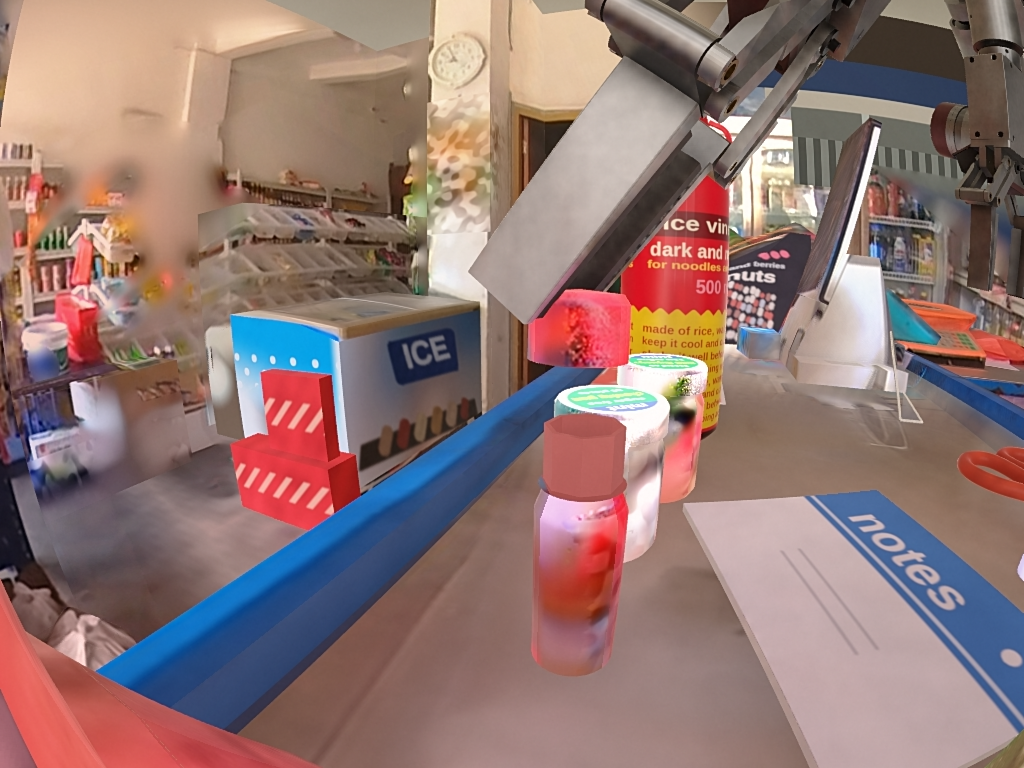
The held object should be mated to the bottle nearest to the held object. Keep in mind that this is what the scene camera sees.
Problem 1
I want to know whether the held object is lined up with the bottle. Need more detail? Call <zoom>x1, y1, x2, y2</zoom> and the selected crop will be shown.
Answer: <zoom>440, 230, 690, 480</zoom>
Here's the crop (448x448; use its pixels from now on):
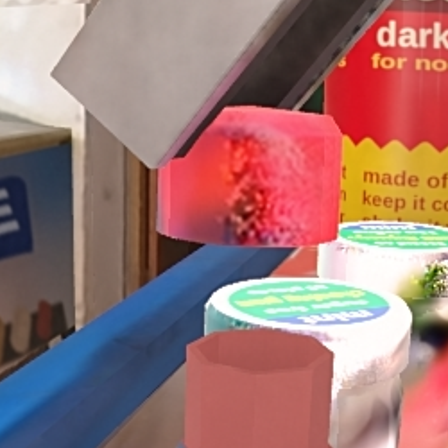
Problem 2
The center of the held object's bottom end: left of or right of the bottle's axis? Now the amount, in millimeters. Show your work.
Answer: Leading end at (247, 234), bottle at (260, 349)
Gap along the axis ≈ 17.8 mm
Pushed straight on, it lands at (244, 341)
Its miss has a component of 16.3 px left
Scale that way ≈ 6.16 px/mm
Offset = 16.3 / 6.16 = 2.6 mm
=> 2.6 mm left
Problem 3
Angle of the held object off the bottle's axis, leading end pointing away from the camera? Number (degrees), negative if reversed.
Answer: -4
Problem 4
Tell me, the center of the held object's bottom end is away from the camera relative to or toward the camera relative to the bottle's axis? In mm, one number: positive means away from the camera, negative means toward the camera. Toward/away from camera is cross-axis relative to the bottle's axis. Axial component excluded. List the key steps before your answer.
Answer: Leading end at (247, 234), bottle at (260, 349)
Gap along the axis ≈ 17.8 mm
Pushed straight on, it lands at (244, 341)
Its miss has a component of 7.7 px away from the camera
Scale that way ≈ 1.92 px/mm
Offset = 7.7 / 1.92 = 4.0 mm
=> 4.0
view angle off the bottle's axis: 72°
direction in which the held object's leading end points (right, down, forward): [-0.02, 0.98, 0.18]
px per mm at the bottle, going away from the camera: 2.0
